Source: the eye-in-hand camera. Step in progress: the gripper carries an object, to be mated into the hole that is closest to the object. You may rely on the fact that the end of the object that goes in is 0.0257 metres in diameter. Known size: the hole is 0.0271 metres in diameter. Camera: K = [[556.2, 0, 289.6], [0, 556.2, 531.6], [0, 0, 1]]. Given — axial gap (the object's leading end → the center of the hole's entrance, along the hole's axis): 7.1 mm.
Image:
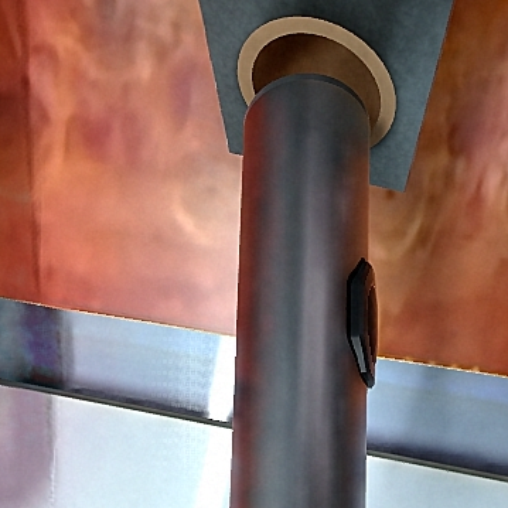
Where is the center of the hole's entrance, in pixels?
(315, 96)

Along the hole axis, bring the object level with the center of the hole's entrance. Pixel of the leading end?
(315, 97)

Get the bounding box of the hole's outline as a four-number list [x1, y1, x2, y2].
[252, 33, 380, 146]

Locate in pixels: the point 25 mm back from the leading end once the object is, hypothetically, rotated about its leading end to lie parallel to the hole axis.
(276, 245)

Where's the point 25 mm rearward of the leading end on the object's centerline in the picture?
(303, 243)

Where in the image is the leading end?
(306, 129)

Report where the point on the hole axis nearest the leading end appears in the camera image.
(307, 129)

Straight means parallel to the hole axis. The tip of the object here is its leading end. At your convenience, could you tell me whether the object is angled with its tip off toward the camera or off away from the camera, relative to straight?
Away

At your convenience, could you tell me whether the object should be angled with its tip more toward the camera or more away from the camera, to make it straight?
Toward

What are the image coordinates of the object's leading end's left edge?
(244, 118)

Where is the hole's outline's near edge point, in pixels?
(331, 39)
